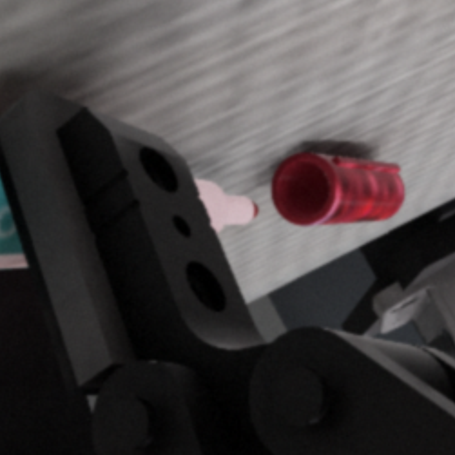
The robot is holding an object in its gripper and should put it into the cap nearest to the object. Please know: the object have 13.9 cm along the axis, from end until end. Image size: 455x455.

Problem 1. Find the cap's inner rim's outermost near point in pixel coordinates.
[328, 189]
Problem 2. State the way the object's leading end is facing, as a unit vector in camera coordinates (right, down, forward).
[0.45, 0.00, 0.89]
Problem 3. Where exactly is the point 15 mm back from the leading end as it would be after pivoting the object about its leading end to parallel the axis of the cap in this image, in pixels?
[214, 210]
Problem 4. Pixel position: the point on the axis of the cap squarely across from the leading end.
[253, 187]
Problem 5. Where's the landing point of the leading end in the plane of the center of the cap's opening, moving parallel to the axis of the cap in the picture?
[303, 210]
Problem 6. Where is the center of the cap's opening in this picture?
[303, 189]
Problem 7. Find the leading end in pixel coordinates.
[254, 210]
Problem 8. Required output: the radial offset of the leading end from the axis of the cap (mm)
4 mm
